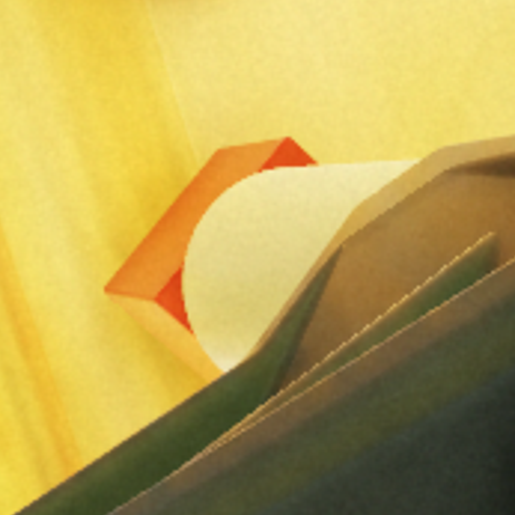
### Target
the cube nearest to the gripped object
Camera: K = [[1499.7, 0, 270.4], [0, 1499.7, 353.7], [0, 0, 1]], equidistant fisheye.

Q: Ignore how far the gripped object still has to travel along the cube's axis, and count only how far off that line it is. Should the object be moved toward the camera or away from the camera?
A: away from the camera
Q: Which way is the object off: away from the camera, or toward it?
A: toward
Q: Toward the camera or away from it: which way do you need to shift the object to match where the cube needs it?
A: Away
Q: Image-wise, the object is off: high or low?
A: High
